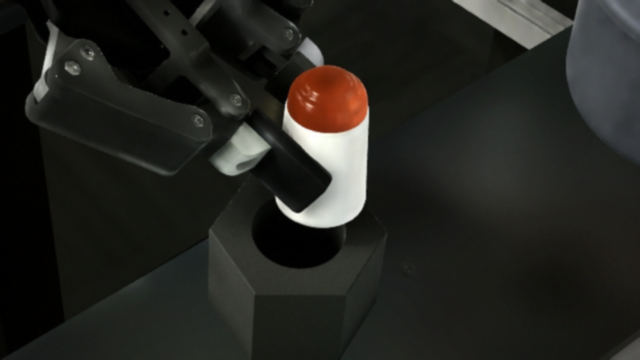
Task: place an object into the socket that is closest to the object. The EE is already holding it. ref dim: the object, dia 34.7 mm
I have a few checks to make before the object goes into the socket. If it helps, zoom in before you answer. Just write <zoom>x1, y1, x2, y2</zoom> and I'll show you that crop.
<zoom>110, 30, 440, 360</zoom>
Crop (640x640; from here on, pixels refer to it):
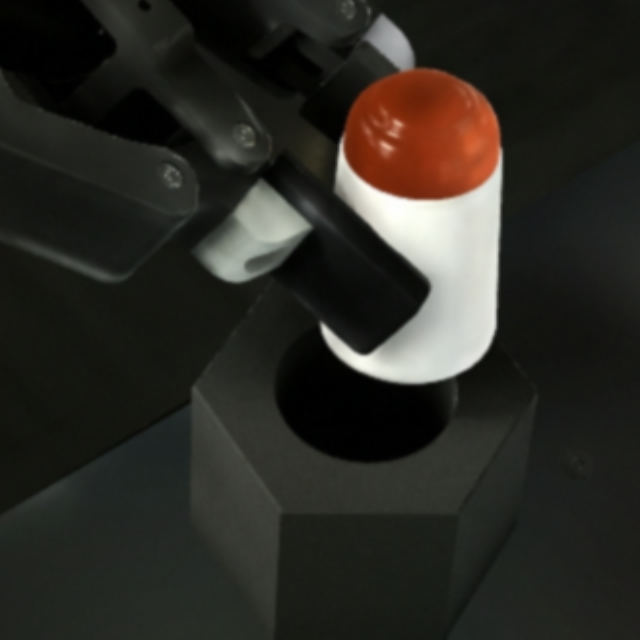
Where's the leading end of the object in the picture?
(406, 329)
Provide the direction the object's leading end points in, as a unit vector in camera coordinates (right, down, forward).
[-0.06, 0.73, 0.68]
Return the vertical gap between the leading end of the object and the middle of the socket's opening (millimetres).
10.7
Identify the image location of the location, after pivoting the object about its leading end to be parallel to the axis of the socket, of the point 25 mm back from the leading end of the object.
(414, 248)
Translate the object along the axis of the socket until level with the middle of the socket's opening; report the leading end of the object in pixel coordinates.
(403, 362)
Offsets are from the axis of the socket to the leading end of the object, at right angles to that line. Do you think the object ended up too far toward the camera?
No
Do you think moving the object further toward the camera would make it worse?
No
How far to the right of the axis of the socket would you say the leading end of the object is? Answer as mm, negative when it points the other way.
6.8
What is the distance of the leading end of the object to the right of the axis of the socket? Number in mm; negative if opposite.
6.8
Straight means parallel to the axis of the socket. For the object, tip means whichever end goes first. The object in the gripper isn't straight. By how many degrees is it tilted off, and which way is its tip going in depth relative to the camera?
8°, tip toward the camera
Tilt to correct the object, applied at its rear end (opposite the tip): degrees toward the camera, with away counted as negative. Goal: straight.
8°
